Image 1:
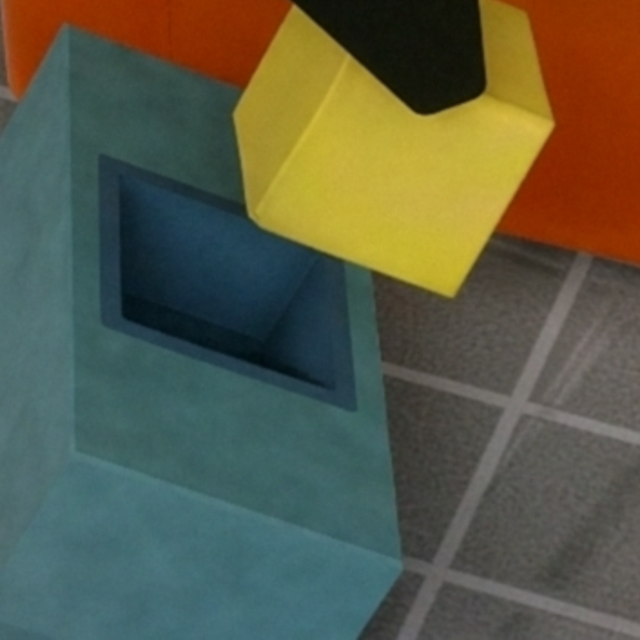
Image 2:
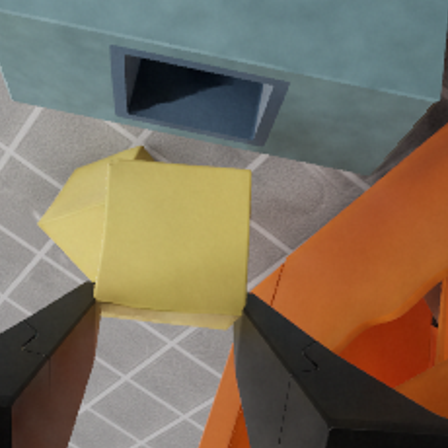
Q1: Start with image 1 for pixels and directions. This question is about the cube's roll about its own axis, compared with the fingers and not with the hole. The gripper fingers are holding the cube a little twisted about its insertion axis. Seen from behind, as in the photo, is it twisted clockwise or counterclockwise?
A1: Clockwise
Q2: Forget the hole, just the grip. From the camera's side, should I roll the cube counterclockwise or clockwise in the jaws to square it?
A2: counterclockwise
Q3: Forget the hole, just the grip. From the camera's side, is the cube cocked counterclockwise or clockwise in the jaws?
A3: clockwise
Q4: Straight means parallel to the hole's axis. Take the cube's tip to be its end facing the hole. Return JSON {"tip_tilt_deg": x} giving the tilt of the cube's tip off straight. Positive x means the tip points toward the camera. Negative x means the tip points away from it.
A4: {"tip_tilt_deg": 7.8}
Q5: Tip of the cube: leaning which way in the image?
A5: Right
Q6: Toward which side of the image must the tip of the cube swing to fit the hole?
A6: Left
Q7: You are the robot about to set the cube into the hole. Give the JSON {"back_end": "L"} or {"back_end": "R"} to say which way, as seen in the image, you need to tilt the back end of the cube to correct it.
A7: {"back_end": "R"}
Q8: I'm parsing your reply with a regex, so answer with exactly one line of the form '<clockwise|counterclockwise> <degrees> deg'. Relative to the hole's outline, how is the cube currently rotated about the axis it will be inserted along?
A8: clockwise 1.6 deg
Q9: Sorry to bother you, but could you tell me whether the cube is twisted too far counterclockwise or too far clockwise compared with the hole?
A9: Clockwise
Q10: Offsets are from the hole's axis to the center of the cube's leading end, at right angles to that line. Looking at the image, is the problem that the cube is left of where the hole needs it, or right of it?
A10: It's right of it.
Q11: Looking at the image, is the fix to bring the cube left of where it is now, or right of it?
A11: The fix is to bring it left.
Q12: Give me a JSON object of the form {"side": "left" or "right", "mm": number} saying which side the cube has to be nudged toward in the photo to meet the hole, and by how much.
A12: {"side": "left", "mm": 8.9}
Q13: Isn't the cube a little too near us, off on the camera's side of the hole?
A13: No
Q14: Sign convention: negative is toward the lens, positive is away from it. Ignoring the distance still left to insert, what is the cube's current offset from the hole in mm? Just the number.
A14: 3.3
